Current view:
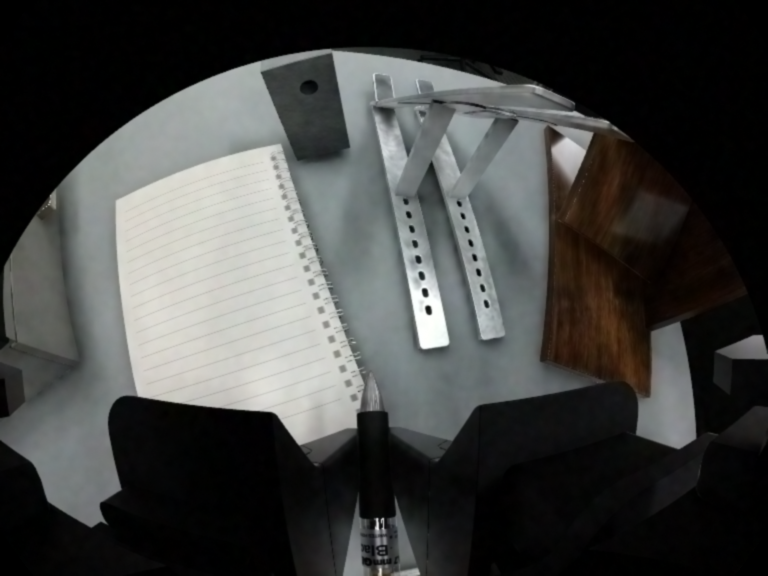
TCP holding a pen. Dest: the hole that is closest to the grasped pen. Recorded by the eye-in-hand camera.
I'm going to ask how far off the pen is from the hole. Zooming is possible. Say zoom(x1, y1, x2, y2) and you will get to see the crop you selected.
zoom(90, 0, 560, 470)
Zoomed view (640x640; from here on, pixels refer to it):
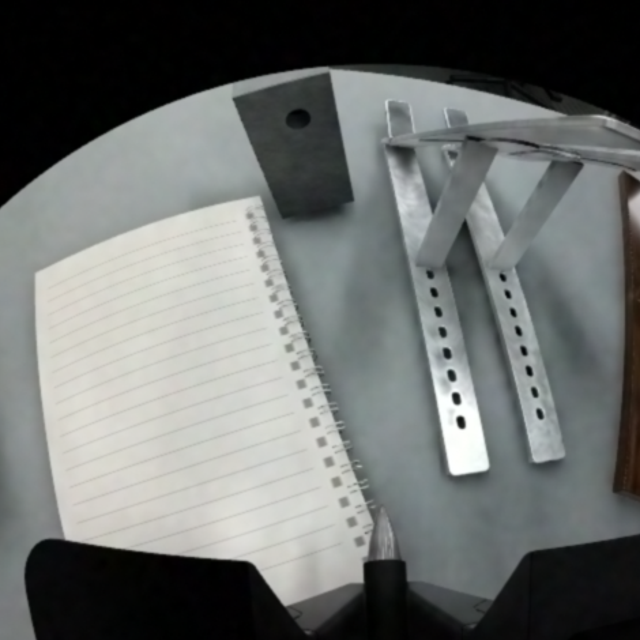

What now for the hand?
Tilt the pen's tail end 10° to the right and 18° further from the camera, pivoting on its leading end. Shift the pen 2.8 mm to the left. Then guide it straight in.

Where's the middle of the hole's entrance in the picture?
(298, 119)

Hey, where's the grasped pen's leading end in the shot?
(381, 504)

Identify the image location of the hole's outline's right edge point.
(310, 117)

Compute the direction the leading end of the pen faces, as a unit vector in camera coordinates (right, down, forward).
[-0.06, -0.82, 0.58]

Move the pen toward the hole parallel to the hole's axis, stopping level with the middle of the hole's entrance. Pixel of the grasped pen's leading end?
(304, 118)

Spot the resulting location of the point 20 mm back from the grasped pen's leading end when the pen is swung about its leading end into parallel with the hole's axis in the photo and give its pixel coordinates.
(398, 574)
